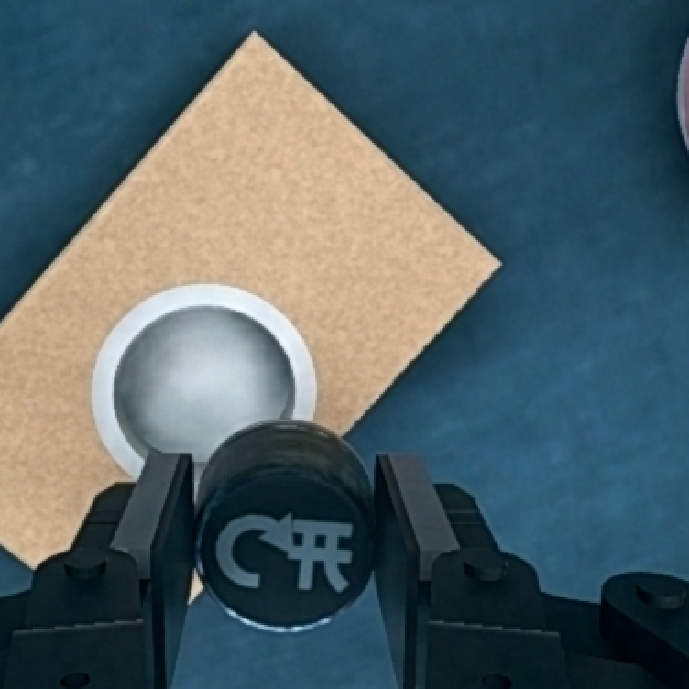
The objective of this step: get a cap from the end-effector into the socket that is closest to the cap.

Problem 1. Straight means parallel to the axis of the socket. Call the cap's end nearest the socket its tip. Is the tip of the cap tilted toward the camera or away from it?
toward
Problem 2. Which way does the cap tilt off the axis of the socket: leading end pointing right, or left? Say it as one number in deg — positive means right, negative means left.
+6
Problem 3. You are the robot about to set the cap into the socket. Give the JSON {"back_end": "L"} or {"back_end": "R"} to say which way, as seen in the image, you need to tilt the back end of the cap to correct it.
{"back_end": "R"}
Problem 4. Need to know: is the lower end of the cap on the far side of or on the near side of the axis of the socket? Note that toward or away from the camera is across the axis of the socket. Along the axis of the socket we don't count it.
Far side
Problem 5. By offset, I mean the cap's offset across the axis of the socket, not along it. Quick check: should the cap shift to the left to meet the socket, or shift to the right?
It should shift to the left.
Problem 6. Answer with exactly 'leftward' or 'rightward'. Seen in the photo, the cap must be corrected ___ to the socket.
leftward
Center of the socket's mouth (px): (205, 394)
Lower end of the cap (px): (285, 500)
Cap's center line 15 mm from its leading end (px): (284, 541)
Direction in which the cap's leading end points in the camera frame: [0.02, -0.25, 0.97]
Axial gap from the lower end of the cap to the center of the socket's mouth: 22 mm
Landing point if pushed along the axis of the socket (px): (274, 459)
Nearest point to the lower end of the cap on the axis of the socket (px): (206, 428)
